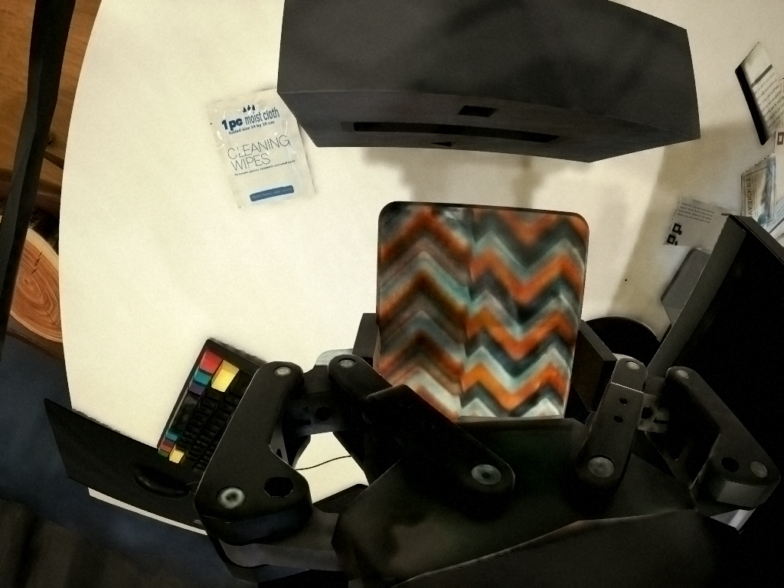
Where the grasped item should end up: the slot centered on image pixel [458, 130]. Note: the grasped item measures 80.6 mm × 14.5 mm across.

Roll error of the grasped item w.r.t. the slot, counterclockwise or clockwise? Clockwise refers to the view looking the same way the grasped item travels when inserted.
counterclockwise
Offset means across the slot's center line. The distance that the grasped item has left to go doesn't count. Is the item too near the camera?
Yes
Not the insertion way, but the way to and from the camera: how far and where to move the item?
3.8 mm farther from the camera
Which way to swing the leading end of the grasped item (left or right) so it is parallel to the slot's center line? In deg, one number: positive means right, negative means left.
-1
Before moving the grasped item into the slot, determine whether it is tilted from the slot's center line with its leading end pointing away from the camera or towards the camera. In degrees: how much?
1 degree towards
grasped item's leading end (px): [487, 205]
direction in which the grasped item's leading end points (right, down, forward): [0.03, -0.98, -0.19]
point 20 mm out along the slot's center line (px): [458, 180]
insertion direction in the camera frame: [0.01, -0.98, -0.18]
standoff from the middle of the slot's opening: 2.99 cm
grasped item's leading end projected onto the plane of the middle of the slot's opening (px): [487, 128]
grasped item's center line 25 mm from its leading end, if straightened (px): [485, 271]
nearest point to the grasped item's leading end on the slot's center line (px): [458, 205]
